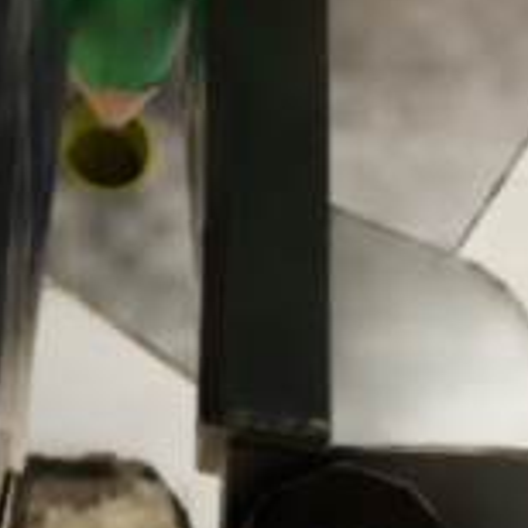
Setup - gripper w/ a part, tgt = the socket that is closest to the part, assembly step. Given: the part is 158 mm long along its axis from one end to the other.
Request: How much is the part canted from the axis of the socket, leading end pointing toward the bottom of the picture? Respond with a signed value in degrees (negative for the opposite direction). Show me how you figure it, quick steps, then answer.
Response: Leading end at (111, 131)
20 mm back along its center line: (117, 55)
If it were straight, that would be at (118, 98)
The difference has a component of 44.0 px toward the top of the picture
At about 13.41 px/mm, that's 44.0 / 13.41 = 3.3 mm
Its tail end leans asin(3.3 / 20) = 9° that way, so its leading end points toward the bottom of the picture
Answer: +9

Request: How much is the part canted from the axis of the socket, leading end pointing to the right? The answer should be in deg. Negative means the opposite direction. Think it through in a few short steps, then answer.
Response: Leading end at (111, 131)
20 mm back along its center line: (117, 55)
If it were straight, that would be at (118, 98)
The difference has a component of 1.2 px to the left
At about 13.55 px/mm, that's 1.2 / 13.55 = 0.1 mm
Its tail end leans asin(0.1 / 20) = 0° that way
Answer: 0

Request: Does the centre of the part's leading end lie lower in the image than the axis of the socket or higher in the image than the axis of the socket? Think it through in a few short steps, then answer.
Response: Leading end at (111, 131), socket at (106, 146)
Gap along the axis ≈ 2.1 mm
Pushed straight in, it lands at (111, 134)
Its miss has a component of 12.4 px toward the top of the picture
Scale that way ≈ 11.63 px/mm
Offset = 12.4 / 11.63 = 1.1 mm
Answer: Higher

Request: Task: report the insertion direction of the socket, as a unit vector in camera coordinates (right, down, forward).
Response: [-0.04, 0.18, 0.98]

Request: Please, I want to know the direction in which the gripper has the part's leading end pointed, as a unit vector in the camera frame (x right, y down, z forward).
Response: [-0.04, 0.34, 0.94]

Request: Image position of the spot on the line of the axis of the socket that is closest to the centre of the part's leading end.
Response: (106, 143)
